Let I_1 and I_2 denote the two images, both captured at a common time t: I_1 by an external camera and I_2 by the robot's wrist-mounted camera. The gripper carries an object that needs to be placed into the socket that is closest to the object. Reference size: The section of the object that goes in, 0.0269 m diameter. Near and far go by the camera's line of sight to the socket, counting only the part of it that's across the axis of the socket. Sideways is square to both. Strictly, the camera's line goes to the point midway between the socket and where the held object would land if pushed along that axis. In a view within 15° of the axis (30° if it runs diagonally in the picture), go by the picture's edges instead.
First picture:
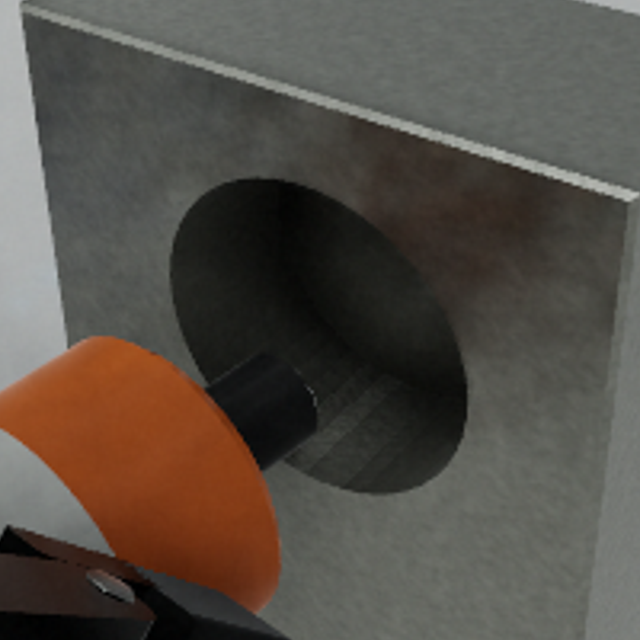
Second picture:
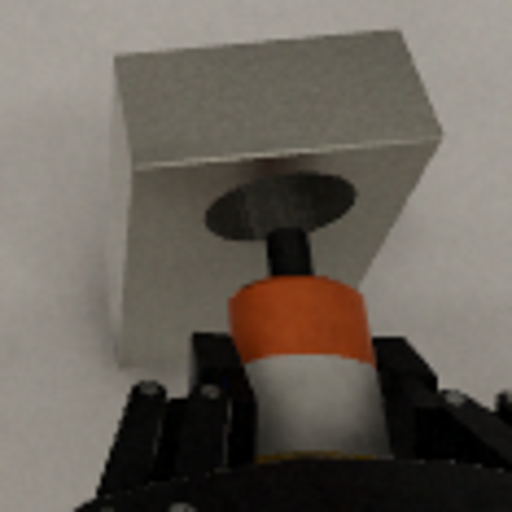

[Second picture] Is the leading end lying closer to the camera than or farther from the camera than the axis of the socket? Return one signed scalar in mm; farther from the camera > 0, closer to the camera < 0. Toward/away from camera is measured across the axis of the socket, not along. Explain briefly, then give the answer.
The second picture: leading end at [286, 234], socket at [279, 209]
The first picture: leading end at [285, 394], socket at [309, 342]
Let g be the gap along the axis, d the offset away from the second picture's camera, and s the offset to the right in the second picture
s ≈ 0.0 mm
In the second picture it looks 5.3 mm out along the axis: 0.92 g + 0.4 d = 5.3
In the first picture it looks 2.2 mm across the axis (down is positive): 0.8 d + 0.59 s = 2.2
Solving: g = 4.6 mm, d = 2.8 mm
=> 2.8

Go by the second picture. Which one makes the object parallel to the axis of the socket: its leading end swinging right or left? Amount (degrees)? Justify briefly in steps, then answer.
Leading end at [286, 234]
30 mm back along its center line: [305, 386]
If it were straight, that would be at [327, 384]
The difference has a component of 21.5 px left
At about 5.32 px/mm, that's 21.5 / 5.32 = 4.0 mm
Its tail end leans asin(4.0 / 30) = 8° that way, so its leading end points right
=> 8° left
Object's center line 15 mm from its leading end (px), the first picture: [160, 481]
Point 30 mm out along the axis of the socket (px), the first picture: [84, 532]
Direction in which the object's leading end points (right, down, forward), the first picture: [0.74, -0.47, 0.49]
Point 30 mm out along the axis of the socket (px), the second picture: [319, 355]
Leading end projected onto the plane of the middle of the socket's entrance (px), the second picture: [281, 214]
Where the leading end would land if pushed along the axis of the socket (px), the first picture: [316, 368]
